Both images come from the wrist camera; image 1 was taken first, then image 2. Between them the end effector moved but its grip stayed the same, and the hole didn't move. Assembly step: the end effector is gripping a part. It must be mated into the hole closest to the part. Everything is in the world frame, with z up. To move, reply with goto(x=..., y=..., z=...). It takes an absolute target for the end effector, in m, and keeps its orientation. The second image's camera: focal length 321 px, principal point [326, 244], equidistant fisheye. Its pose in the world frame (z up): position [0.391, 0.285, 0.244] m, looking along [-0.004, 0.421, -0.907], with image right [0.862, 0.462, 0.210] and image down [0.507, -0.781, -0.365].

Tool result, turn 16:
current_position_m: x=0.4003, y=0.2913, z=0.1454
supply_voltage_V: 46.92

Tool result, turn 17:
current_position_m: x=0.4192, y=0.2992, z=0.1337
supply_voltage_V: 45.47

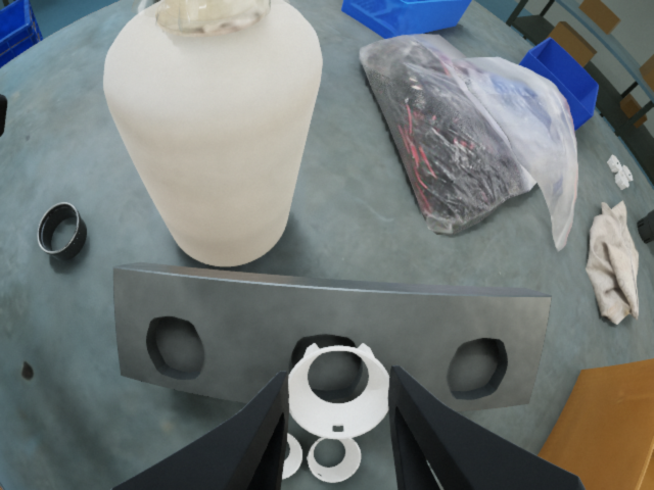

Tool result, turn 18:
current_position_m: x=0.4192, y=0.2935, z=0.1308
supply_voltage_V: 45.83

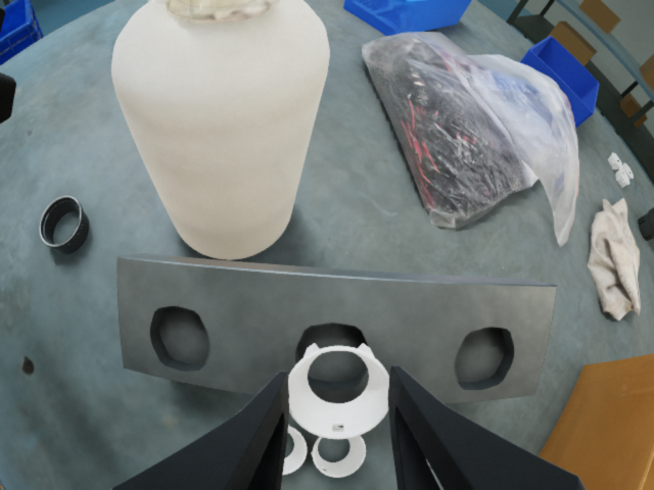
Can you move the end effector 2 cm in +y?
goto(x=0.4192, y=0.3135, z=0.1308)
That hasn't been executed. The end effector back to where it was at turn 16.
goto(x=0.4003, y=0.2913, z=0.1454)
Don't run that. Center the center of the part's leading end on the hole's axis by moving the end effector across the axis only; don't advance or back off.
goto(x=0.4171, y=0.2922, z=0.1301)
